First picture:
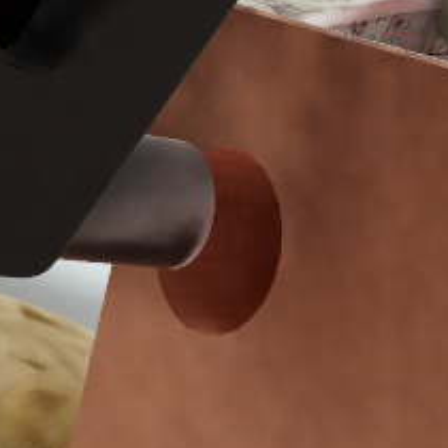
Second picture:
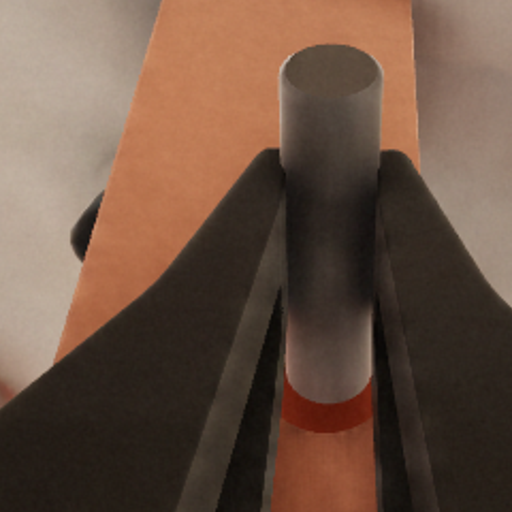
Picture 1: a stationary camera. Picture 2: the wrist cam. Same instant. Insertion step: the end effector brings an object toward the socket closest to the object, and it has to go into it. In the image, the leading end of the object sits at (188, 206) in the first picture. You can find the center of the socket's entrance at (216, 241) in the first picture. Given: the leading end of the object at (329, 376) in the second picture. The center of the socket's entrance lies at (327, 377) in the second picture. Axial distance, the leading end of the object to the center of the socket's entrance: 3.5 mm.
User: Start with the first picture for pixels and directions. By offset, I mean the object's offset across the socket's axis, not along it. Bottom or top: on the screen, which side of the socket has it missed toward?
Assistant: top
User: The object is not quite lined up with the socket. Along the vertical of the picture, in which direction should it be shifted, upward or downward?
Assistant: Downward
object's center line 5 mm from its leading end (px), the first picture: (137, 200)
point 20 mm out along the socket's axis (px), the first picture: (10, 213)
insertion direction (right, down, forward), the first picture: [0.65, 0.00, 0.76]
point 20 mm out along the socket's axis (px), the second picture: (324, 263)
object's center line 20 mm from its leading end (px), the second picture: (329, 253)
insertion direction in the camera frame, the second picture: [0.00, 0.83, 0.55]
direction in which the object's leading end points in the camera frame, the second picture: [-0.02, 0.85, 0.53]
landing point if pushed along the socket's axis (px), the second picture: (329, 394)
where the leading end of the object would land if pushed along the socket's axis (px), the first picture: (221, 212)
